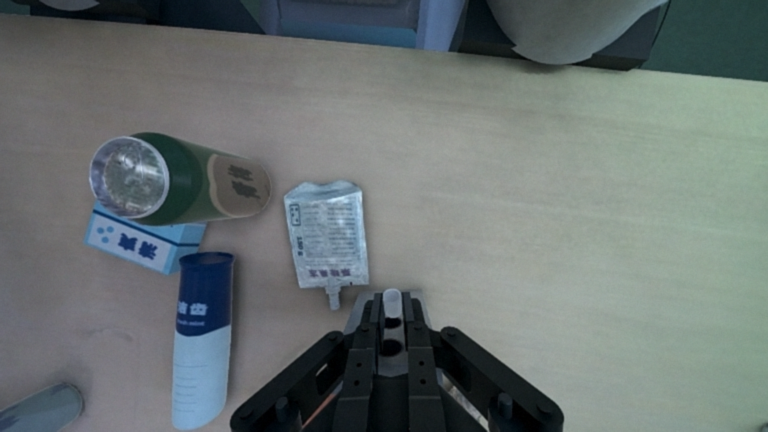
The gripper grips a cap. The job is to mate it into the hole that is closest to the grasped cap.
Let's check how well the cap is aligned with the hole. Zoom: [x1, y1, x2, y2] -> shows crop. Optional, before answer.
[340, 280, 440, 380]
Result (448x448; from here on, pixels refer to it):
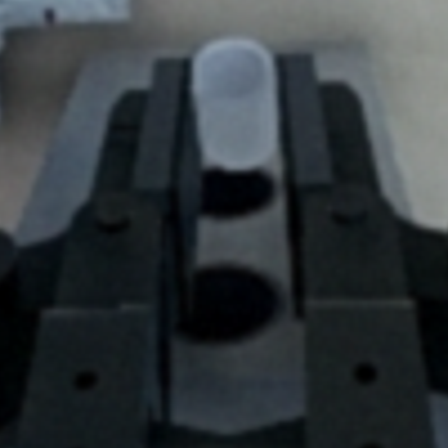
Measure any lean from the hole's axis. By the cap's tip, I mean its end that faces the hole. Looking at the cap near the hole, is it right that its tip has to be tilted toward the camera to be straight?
Yes
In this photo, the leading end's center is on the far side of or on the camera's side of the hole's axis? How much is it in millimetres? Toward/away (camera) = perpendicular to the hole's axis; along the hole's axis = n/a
camera's side, 8.7 mm
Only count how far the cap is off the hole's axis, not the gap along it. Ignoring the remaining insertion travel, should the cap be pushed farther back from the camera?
Yes.
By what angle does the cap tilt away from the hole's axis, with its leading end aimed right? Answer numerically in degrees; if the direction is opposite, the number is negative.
1
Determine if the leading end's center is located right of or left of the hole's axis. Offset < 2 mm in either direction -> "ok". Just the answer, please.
right
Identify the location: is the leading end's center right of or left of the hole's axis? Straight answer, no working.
right
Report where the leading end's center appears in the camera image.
(239, 141)
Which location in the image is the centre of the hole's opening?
(227, 190)
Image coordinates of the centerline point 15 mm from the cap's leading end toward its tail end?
(233, 80)
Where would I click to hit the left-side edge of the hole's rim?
(178, 194)
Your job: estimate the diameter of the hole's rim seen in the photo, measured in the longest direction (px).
96 px
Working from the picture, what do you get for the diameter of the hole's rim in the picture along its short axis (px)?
51 px
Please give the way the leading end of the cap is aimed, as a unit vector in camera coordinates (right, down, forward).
[0.08, 0.88, 0.46]
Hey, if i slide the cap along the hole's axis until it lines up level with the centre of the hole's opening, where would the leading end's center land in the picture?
(244, 215)
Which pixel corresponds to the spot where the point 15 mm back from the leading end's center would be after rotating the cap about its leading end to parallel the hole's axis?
(233, 58)
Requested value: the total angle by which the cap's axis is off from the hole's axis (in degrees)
24°
